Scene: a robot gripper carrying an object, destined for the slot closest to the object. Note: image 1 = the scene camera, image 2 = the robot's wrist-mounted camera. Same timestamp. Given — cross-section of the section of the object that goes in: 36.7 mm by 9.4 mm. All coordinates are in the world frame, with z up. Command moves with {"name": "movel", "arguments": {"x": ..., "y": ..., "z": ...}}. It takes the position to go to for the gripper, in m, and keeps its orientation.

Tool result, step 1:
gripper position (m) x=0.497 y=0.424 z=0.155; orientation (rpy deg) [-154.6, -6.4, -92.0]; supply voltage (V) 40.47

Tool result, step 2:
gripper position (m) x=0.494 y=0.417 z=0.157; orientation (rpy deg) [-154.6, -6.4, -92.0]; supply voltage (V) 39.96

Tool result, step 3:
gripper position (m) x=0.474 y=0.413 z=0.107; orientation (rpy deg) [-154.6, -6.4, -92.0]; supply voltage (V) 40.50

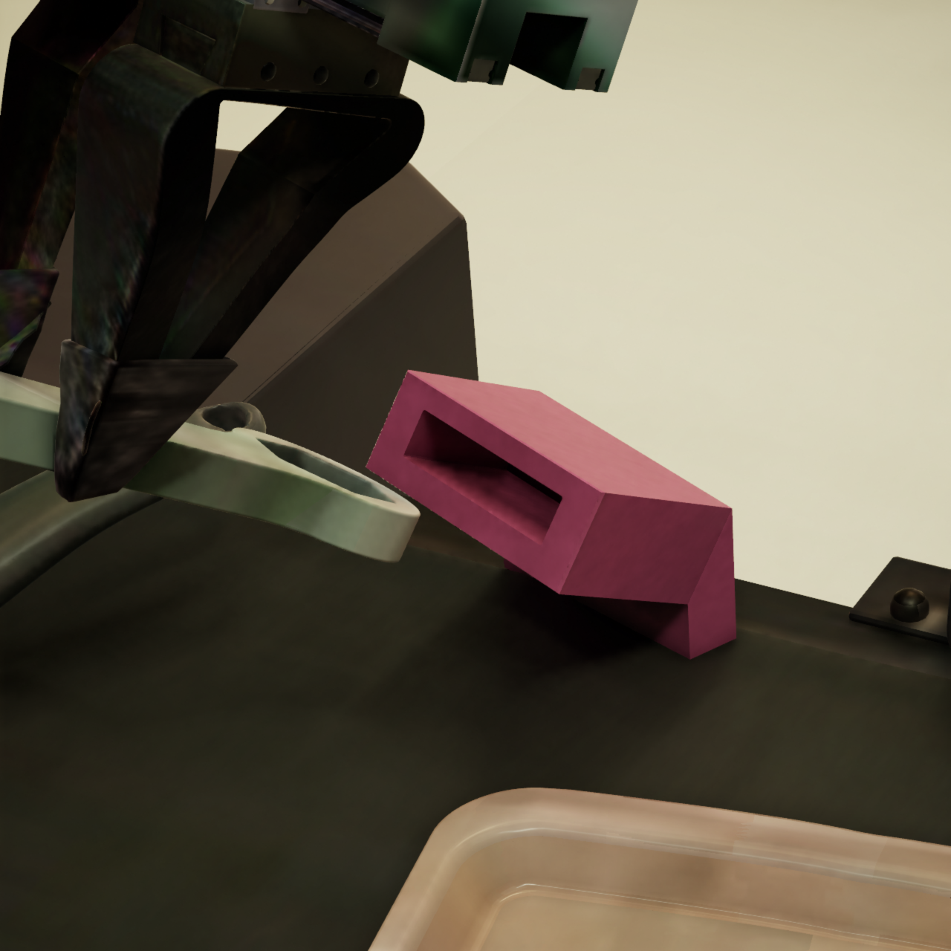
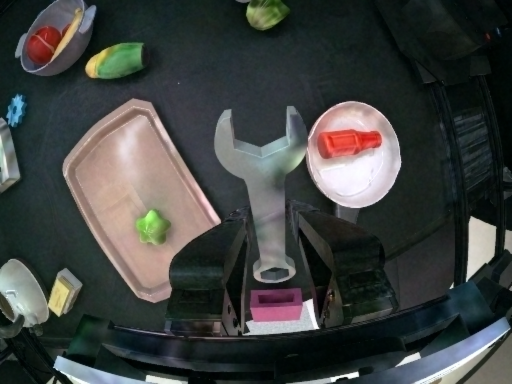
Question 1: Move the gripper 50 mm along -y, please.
{"name": "movel", "arguments": {"x": 0.474, "y": 0.363, "z": 0.107}}

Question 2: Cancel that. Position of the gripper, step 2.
x=0.494 y=0.417 z=0.157
